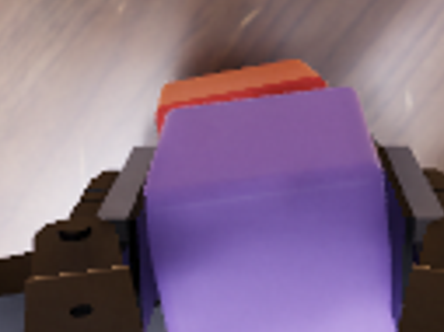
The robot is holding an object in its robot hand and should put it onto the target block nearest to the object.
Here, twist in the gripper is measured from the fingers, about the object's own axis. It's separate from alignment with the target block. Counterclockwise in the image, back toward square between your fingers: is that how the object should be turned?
No
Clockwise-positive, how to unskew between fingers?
+7.6°
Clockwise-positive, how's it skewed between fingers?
-7.6°
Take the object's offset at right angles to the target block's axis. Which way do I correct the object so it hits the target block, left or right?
left
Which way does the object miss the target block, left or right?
right
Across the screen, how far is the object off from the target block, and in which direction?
3.4 mm to the right
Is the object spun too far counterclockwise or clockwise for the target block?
Clockwise
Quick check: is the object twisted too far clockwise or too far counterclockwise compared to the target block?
clockwise
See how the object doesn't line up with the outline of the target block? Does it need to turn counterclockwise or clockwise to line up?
counterclockwise
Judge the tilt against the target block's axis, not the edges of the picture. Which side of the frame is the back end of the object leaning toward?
Left
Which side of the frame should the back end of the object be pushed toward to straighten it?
Right
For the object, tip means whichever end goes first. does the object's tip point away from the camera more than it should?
no
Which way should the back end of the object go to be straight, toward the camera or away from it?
Toward the camera, by 10.2°.
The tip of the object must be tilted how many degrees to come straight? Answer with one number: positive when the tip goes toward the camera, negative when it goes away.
-10.2°
